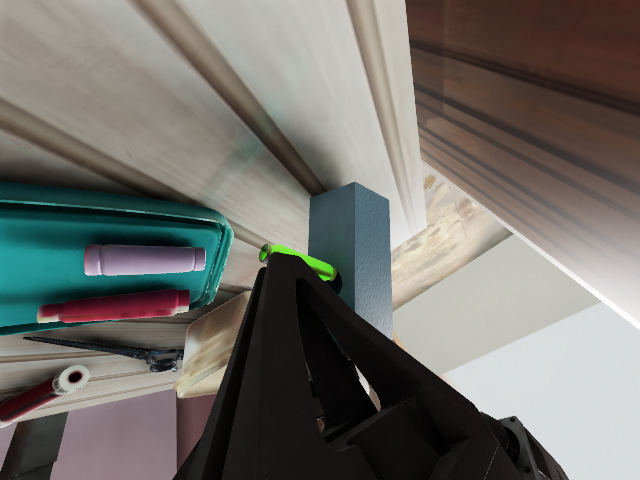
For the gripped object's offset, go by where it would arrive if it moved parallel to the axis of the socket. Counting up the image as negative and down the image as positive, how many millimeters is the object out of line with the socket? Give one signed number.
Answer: -4.8 mm
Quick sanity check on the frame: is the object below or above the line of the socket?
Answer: Above
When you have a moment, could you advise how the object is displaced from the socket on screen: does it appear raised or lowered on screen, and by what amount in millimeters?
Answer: Raised, 4.8 mm
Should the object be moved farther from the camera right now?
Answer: Yes
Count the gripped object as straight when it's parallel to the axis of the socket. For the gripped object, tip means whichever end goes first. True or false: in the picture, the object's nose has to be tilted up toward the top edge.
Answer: True
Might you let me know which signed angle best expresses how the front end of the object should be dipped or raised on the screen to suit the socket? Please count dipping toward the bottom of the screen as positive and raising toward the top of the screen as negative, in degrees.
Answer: -12°
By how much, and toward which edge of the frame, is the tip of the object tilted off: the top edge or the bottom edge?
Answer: 12° toward the bottom edge
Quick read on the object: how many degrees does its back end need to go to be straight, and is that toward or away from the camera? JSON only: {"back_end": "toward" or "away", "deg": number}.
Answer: {"back_end": "toward", "deg": 2}
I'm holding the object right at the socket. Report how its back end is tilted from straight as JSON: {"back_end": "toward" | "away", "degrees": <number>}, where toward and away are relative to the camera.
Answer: {"back_end": "away", "degrees": 2}
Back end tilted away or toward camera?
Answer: away
